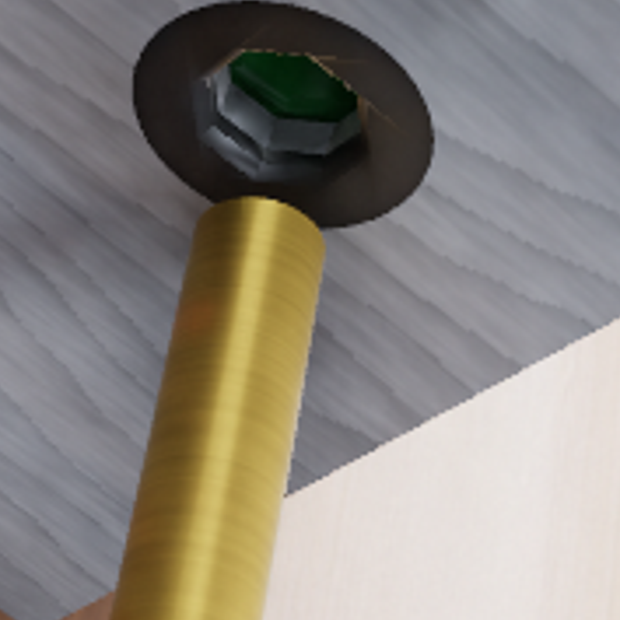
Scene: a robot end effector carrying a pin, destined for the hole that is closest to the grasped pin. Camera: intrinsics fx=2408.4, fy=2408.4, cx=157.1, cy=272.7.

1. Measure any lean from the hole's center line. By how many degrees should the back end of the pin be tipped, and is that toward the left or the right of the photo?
7°, toward the left.
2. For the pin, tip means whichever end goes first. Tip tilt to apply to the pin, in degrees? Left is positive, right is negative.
-7°
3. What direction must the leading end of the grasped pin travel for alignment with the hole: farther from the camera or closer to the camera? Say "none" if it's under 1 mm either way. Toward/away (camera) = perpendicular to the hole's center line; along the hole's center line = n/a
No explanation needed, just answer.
closer
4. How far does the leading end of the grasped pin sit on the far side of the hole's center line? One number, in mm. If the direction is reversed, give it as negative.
7.9
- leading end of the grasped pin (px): (260, 236)
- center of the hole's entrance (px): (282, 118)
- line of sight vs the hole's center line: 46°
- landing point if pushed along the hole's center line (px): (269, 211)
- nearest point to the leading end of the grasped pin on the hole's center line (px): (272, 144)
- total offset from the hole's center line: 8.0 mm
